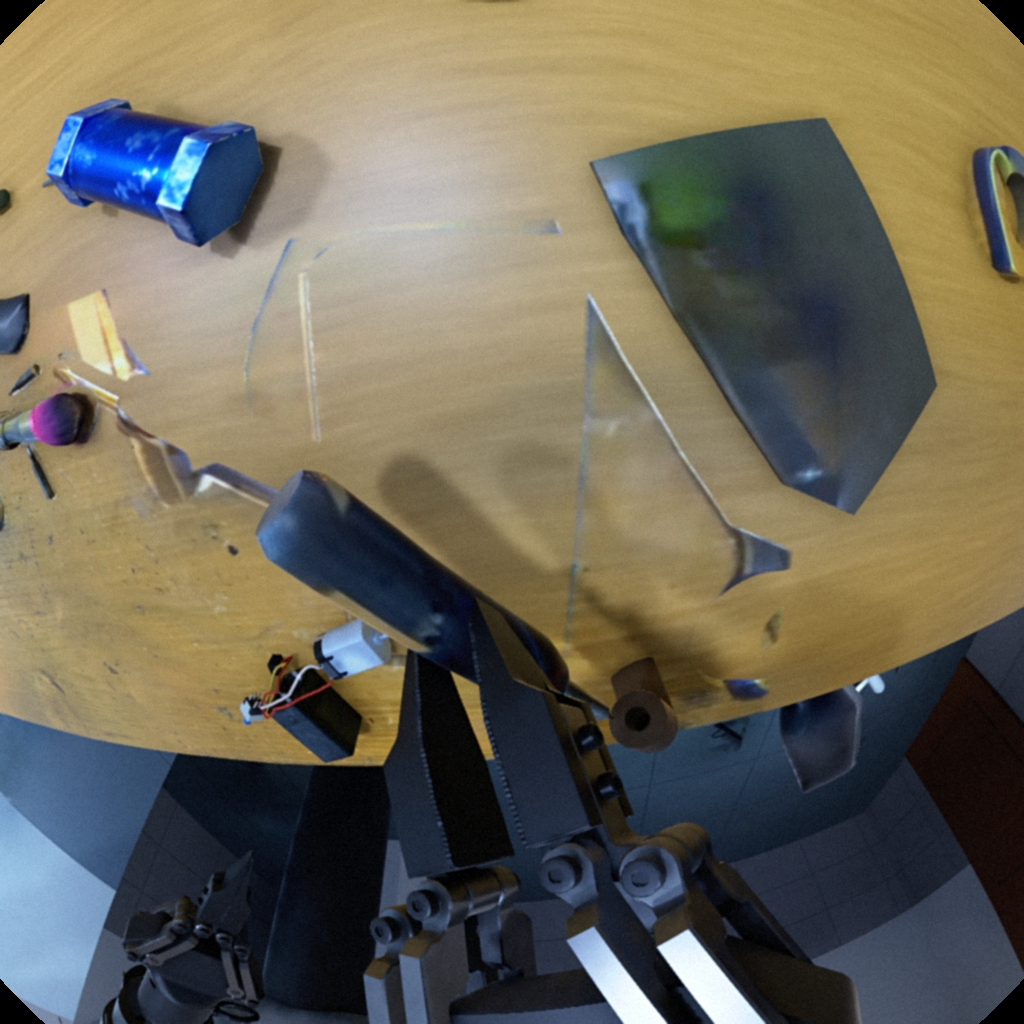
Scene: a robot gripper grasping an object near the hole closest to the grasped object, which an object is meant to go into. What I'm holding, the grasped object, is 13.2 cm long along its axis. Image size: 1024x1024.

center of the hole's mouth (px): (637, 718)
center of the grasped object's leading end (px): (612, 718)
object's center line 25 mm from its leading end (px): (576, 697)
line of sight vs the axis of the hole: 19°
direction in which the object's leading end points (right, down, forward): [0.62, 0.57, 0.54]
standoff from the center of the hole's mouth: 2.4 mm
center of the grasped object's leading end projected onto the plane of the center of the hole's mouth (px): (615, 719)
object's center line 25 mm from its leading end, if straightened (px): (587, 704)
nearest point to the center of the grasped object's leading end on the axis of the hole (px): (635, 717)
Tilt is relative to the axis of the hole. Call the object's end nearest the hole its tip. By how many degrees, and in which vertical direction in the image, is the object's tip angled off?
7° down
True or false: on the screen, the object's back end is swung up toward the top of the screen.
True
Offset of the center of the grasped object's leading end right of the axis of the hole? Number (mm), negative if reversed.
-8.2
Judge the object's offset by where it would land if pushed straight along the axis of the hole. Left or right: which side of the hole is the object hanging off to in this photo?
left
